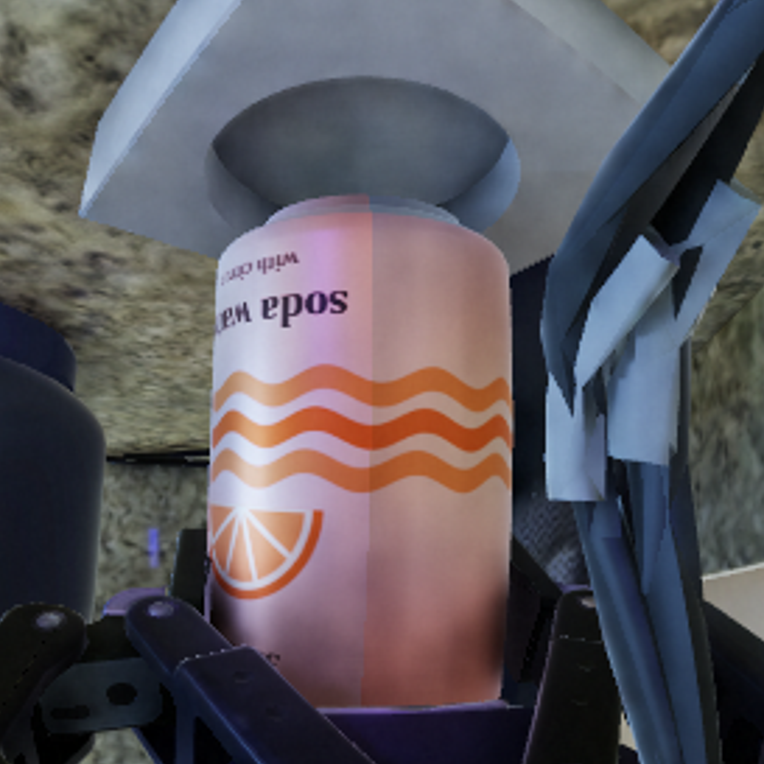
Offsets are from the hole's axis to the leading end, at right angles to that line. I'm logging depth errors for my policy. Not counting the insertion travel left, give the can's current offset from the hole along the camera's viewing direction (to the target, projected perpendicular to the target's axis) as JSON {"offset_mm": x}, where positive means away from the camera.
{"offset_mm": 10.1}

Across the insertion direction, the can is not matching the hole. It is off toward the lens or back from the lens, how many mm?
Back from the lens, 10.1 mm.

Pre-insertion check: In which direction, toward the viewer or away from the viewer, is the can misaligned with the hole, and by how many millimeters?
Away from the viewer, 10.1 mm

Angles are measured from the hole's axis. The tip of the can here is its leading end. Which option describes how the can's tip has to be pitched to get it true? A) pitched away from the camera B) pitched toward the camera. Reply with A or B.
A

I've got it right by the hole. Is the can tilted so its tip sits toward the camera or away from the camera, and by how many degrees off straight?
Tip toward the camera, 12.8°
